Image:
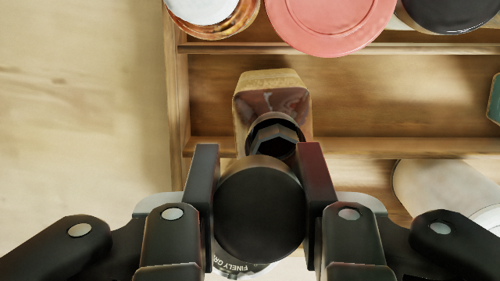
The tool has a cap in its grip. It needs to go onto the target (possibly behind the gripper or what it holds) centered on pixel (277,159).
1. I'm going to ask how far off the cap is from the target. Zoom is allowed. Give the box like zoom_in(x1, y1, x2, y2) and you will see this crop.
zoom_in(200, 100, 360, 260)
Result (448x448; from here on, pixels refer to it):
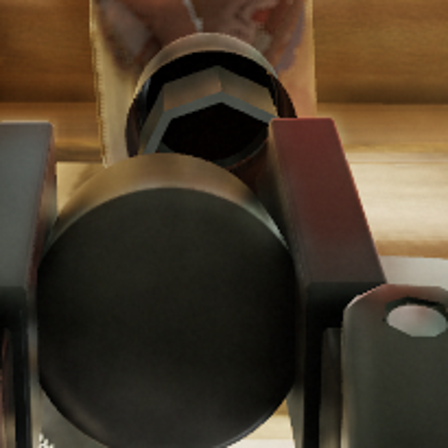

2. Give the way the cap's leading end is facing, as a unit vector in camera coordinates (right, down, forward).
[0.01, -0.16, 0.99]

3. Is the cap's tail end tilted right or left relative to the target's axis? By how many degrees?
1° right

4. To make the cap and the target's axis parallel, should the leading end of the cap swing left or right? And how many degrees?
1° right

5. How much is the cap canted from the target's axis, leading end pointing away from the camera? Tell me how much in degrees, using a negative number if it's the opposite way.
+6

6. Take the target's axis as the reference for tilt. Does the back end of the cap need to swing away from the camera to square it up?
Yes

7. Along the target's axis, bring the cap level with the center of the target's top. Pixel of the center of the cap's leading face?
(164, 169)

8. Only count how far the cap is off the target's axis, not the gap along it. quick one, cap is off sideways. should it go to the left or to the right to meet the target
to the right

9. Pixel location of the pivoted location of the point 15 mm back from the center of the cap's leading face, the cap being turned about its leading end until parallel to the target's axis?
(163, 326)

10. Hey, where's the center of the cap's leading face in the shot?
(163, 269)

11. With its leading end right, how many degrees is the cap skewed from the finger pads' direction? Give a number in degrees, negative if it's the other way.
0

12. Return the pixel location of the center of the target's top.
(217, 167)

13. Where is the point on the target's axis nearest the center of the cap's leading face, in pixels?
(230, 267)

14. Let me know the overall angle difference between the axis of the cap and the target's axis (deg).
6
